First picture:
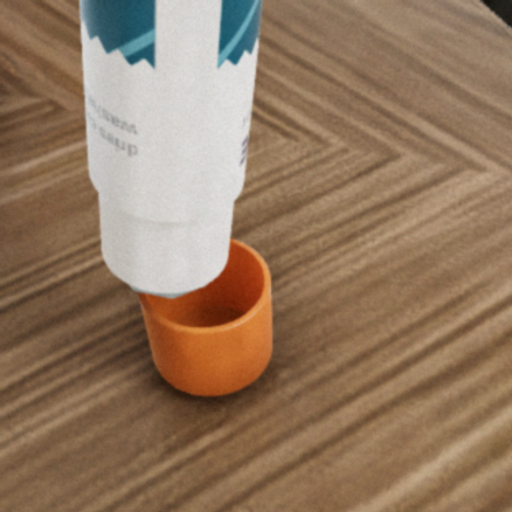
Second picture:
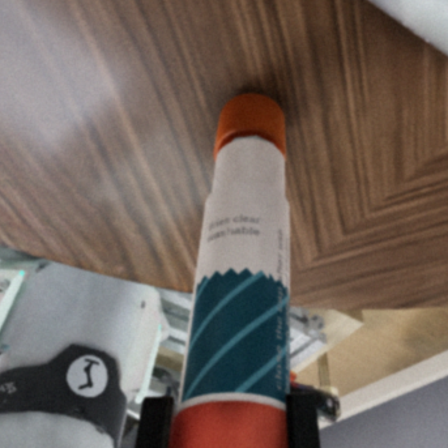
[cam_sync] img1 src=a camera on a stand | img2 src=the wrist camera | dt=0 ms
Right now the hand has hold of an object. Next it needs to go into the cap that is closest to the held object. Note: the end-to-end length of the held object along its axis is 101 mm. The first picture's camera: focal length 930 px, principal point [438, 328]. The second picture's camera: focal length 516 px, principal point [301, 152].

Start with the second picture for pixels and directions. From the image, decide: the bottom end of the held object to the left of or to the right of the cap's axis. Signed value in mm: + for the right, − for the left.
0
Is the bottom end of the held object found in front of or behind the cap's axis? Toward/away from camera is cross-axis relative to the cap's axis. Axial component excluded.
In front
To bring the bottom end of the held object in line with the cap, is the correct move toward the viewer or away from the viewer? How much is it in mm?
Away, 7 mm
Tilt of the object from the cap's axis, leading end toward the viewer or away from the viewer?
Toward
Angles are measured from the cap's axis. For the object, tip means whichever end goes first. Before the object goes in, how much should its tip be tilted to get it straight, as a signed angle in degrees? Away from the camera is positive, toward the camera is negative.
+8°
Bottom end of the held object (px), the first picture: [165, 262]
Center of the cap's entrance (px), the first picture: [205, 281]
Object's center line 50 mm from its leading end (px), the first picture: [171, 38]
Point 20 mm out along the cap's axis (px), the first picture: [196, 211]
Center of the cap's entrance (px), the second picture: [249, 156]
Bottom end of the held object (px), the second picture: [251, 154]
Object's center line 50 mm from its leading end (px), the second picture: [242, 284]
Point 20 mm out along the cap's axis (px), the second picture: [247, 193]
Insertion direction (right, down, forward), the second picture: [-0.03, -0.62, 0.78]
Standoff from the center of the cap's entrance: 8 mm
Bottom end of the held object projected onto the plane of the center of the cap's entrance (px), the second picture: [252, 141]
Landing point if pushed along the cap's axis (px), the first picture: [170, 288]
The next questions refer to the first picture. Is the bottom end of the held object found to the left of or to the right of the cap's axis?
Left
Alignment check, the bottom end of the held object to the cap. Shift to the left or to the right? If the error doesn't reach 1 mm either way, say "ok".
Right
